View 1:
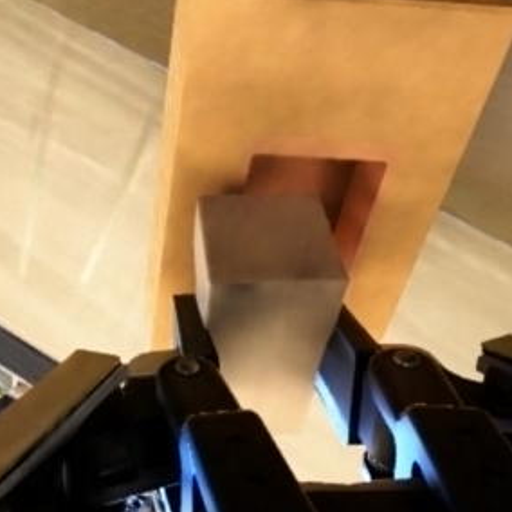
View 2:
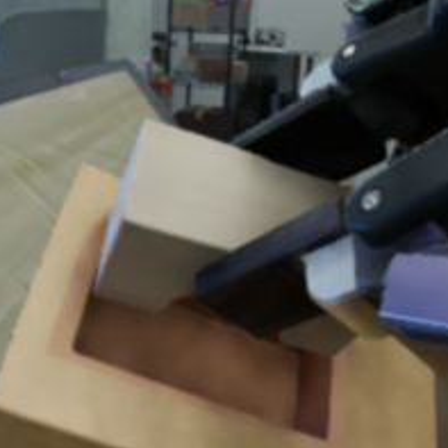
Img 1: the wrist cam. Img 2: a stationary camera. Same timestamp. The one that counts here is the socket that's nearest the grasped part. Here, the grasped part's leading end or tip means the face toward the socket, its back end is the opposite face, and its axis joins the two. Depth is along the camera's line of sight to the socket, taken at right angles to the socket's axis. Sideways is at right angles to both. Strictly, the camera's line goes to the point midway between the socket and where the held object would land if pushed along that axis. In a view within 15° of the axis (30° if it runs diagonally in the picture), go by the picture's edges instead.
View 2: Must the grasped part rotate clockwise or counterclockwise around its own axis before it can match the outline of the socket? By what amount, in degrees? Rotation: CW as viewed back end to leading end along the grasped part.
5° clockwise
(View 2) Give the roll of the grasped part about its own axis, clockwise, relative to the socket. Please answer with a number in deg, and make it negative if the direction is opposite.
-5
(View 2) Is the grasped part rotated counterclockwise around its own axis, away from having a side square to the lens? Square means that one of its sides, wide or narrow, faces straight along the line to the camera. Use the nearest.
yes
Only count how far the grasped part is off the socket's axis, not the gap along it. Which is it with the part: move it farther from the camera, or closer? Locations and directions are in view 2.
Move it closer to the camera, 10.4 mm.
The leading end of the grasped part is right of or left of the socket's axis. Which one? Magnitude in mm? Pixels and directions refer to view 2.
8.9 mm left
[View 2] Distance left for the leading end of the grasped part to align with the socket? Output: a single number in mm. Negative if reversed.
-8.9
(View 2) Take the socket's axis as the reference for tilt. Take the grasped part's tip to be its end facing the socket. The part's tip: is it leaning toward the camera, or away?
away
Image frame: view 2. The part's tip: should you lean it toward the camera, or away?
toward
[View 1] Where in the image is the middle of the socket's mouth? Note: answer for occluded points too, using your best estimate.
(291, 262)
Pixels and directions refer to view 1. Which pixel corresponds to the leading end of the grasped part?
(243, 281)
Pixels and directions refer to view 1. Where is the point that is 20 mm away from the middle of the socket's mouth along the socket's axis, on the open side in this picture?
(307, 312)
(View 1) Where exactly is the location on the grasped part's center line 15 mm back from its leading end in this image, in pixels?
(252, 324)
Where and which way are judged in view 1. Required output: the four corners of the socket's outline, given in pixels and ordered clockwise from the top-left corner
(252, 153), (389, 161), (321, 348), (211, 343)
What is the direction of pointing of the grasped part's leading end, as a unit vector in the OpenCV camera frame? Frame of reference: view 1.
[-0.03, -0.68, 0.73]
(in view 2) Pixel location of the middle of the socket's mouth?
(218, 337)
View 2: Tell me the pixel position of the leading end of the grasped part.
(224, 278)
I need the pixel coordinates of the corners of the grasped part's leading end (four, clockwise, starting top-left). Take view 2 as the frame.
(114, 199), (332, 264), (335, 358), (92, 296)
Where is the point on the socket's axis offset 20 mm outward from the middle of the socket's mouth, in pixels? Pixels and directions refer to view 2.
(259, 297)
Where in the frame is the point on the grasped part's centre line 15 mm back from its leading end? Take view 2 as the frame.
(248, 243)
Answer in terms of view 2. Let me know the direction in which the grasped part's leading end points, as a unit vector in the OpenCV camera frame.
[-0.39, 0.44, 0.81]
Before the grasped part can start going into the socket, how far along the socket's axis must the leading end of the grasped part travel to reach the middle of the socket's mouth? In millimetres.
5.3 mm
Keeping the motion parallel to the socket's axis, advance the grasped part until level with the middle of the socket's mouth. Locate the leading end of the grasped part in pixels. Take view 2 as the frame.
(215, 288)
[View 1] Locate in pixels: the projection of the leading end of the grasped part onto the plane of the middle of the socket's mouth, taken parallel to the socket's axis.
(241, 268)
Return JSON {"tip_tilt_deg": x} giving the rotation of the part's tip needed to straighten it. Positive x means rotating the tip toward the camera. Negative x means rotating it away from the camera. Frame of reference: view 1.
{"tip_tilt_deg": -6}
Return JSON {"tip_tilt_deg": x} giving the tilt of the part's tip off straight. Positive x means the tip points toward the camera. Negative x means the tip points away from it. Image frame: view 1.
{"tip_tilt_deg": 6}
